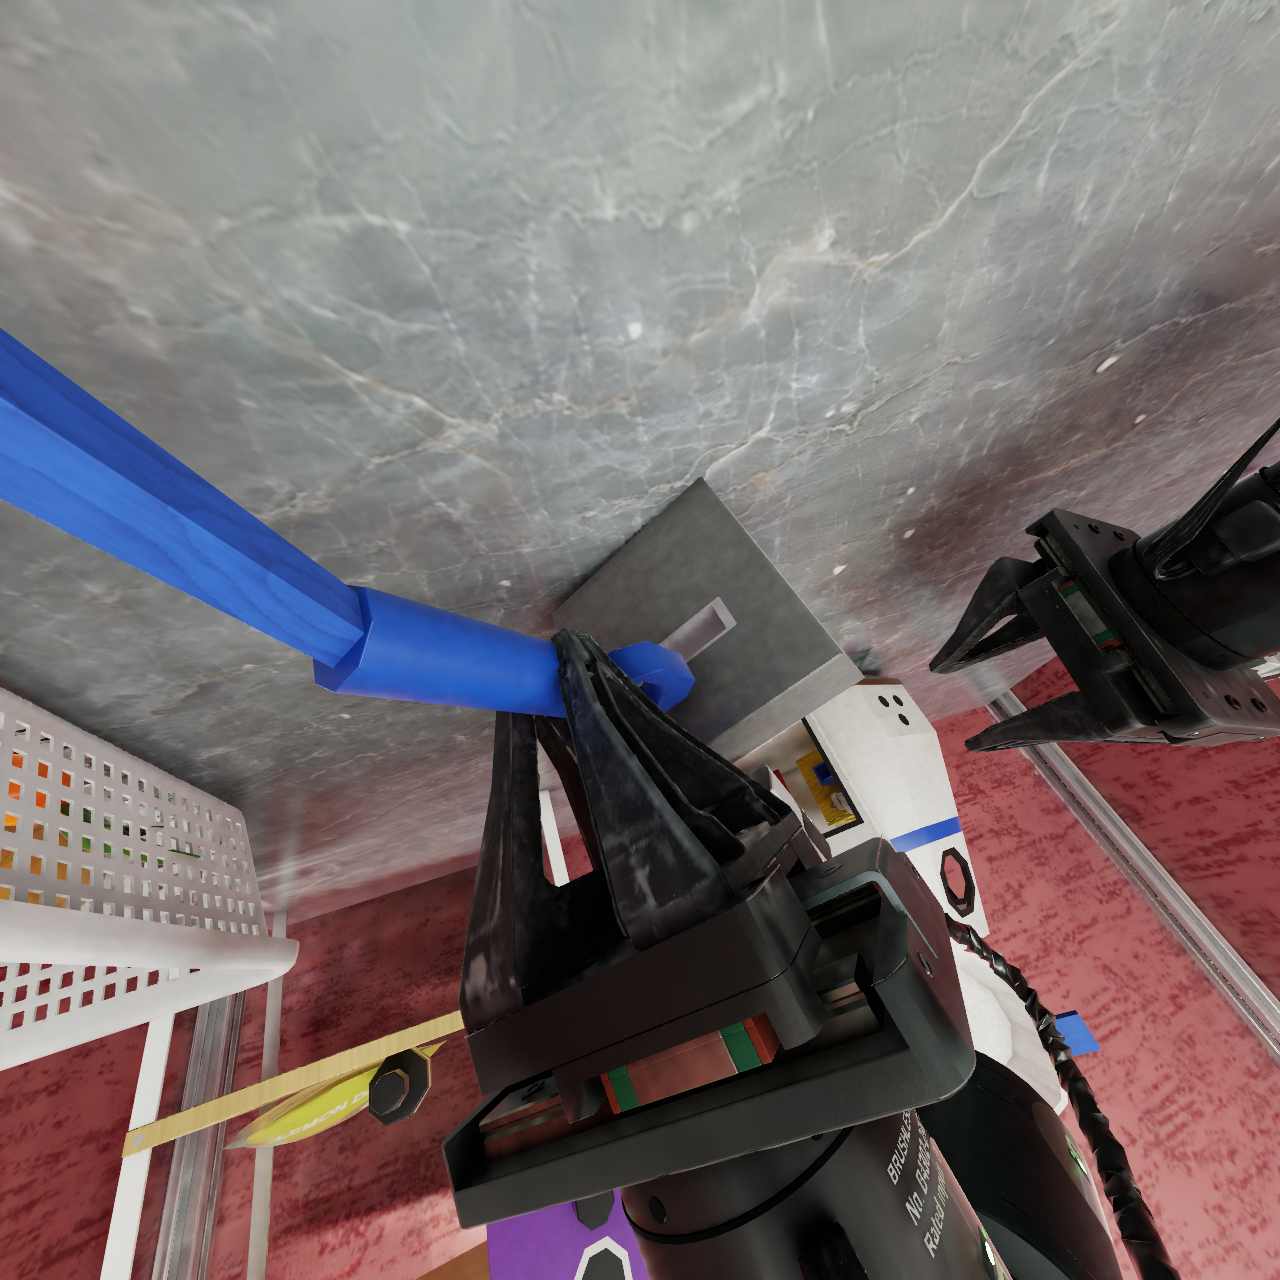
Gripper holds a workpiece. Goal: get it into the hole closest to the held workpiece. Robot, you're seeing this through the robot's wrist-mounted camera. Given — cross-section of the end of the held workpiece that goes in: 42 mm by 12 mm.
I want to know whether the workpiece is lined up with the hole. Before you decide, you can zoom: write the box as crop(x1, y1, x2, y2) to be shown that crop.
crop(200, 350, 950, 1100)
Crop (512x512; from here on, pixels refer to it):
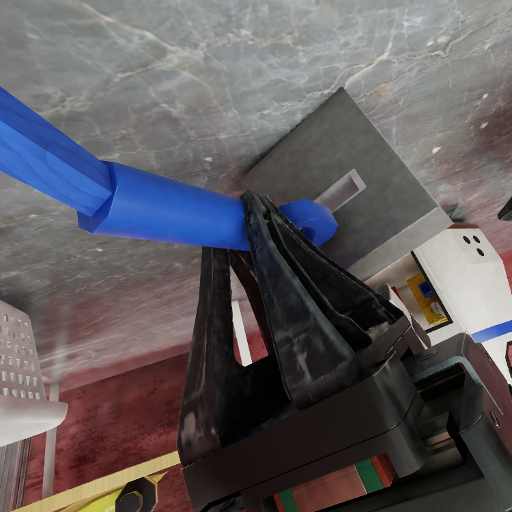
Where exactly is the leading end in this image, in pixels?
(312, 239)
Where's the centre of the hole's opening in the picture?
(326, 203)
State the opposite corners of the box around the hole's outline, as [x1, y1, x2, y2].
[296, 174, 359, 232]
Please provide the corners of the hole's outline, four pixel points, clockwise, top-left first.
(296, 216), (349, 174), (359, 190), (304, 232)
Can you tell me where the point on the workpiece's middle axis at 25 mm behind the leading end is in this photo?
(287, 234)
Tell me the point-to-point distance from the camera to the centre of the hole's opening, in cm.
19.3 cm
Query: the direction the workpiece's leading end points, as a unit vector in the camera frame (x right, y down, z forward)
[0.53, 0.21, 0.82]
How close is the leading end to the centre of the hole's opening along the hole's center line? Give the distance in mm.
5.5 mm
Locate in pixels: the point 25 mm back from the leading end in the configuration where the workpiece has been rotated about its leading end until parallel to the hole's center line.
(285, 229)
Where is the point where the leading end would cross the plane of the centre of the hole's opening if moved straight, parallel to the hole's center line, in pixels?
(317, 241)
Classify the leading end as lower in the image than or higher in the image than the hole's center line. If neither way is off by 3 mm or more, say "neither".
Lower
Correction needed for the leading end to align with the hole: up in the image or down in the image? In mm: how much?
22.6 mm up
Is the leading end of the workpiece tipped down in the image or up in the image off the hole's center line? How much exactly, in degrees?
4 degrees up
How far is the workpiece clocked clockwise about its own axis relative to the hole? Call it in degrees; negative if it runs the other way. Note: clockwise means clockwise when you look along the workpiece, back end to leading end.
1
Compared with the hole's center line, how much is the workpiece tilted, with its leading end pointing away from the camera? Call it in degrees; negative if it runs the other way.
6
